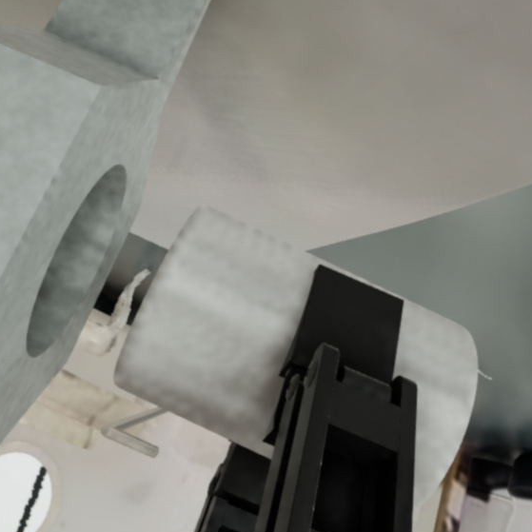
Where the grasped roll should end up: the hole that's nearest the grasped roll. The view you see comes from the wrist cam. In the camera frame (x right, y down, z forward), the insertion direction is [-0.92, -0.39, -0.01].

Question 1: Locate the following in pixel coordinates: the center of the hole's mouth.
[81, 259]
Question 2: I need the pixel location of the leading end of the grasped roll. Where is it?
[158, 290]
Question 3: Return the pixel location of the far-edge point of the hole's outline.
[99, 266]
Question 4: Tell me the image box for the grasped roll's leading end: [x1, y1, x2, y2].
[110, 202, 200, 382]
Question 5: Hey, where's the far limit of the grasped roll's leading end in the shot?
[164, 293]
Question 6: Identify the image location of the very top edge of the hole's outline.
[124, 167]
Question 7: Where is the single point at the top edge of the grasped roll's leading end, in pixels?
[200, 203]
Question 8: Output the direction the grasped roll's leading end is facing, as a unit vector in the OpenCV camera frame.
[-0.90, -0.43, 0.00]
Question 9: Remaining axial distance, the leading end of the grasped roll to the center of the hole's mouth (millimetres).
17.1 mm
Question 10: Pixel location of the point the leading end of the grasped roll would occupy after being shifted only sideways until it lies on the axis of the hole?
[157, 291]
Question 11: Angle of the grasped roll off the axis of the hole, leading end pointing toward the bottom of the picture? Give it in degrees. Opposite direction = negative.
-3
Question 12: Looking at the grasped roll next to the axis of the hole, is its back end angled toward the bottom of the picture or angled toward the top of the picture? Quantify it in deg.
3° down
